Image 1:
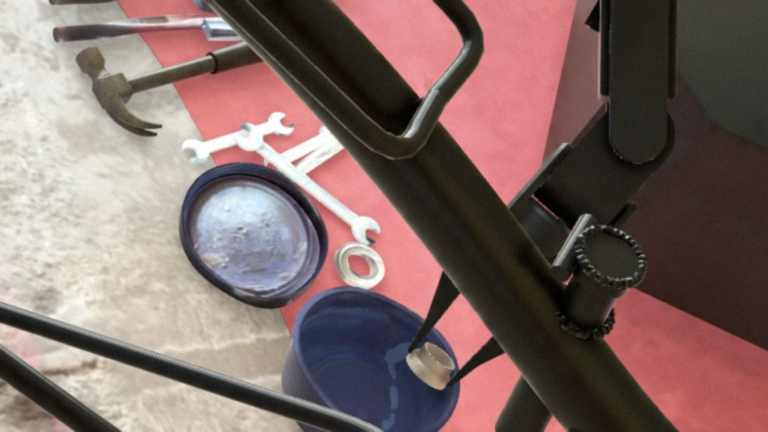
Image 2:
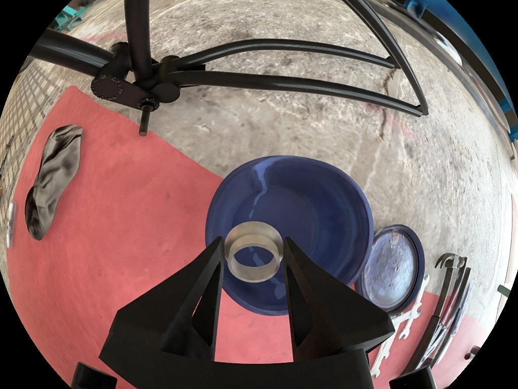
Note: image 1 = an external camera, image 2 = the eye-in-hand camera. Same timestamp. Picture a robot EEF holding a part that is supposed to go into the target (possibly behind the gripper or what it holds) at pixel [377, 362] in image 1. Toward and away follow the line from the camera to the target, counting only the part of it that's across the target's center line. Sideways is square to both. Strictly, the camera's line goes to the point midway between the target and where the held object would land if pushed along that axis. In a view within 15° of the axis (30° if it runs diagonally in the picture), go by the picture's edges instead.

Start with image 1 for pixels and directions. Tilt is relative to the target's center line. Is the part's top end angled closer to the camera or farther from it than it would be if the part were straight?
It's angled farther from the camera.
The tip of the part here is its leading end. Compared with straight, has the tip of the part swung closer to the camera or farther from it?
closer
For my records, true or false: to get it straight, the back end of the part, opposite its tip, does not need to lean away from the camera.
True
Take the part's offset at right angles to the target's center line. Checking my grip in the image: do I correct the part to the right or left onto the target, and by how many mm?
Left, 33.7 mm
